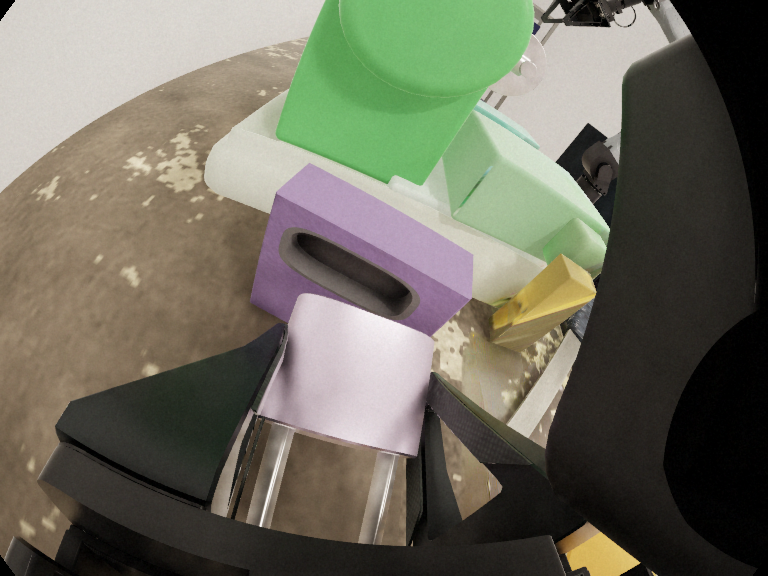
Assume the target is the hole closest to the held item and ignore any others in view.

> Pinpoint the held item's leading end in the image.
[366, 321]
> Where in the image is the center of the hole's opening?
[347, 276]
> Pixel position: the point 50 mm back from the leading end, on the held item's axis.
[334, 457]
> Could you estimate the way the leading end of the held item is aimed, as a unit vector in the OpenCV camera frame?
[0.19, -0.82, 0.53]
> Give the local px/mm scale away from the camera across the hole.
1.7
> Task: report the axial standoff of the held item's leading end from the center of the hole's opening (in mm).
19.0 mm
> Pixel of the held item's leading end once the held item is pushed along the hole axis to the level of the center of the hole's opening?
[379, 287]
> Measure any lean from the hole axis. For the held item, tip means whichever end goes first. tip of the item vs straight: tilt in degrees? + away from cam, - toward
-13°
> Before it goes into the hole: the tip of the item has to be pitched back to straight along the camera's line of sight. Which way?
Away from the lens
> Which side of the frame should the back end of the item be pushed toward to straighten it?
Left
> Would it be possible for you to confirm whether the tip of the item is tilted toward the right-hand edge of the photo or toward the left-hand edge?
It is tilted toward the left-hand edge.
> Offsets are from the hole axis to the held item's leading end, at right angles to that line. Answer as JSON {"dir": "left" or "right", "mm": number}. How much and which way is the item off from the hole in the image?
{"dir": "right", "mm": 13.9}
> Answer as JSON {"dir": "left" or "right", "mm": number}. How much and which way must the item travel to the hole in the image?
{"dir": "left", "mm": 13.9}
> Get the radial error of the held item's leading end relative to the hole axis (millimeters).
13.9 mm
